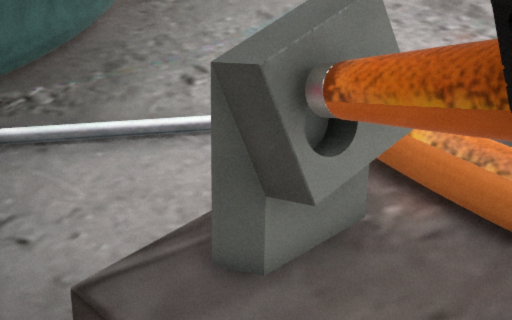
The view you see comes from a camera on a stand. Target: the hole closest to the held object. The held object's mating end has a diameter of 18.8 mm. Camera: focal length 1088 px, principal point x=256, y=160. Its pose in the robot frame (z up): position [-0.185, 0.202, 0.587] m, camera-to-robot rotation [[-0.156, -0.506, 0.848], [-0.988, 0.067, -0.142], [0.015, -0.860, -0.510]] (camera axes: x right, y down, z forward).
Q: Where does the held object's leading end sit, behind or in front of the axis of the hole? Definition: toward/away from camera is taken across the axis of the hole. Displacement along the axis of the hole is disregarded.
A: in front
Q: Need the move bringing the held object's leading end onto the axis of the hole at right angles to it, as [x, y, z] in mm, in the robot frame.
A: [-0.7, -6.6, -11.7]
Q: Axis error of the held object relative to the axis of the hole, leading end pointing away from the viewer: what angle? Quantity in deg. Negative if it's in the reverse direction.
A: 4
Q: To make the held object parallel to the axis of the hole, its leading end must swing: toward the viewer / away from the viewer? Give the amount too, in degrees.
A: toward, 4°
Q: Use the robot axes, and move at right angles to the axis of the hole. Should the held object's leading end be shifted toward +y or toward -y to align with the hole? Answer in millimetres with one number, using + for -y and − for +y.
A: 7
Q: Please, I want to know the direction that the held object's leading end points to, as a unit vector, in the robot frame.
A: [0.81, 0.43, -0.39]
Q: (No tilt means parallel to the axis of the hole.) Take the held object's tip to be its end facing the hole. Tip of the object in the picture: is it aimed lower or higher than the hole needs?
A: lower
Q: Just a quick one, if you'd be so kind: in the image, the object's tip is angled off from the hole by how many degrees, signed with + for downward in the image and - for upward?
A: +3°
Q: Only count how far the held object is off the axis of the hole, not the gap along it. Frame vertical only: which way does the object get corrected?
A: Toward the bottom
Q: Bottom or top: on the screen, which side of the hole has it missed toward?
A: top
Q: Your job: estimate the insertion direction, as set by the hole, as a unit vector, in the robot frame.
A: [0.81, 0.49, -0.32]
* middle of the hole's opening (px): x=331, y=120
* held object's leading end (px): x=323, y=90
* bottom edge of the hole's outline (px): x=328, y=157
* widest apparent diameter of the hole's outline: 73 px
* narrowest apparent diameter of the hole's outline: 54 px
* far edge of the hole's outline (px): x=357, y=123
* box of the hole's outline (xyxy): [303, 84, 358, 156]
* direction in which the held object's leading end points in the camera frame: [-0.56, -0.05, 0.83]
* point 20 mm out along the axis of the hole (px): x=373, y=125
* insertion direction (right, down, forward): [-0.61, -0.10, 0.78]
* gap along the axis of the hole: 5 mm
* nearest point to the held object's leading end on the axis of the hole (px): x=342, y=122
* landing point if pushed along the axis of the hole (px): x=312, y=89
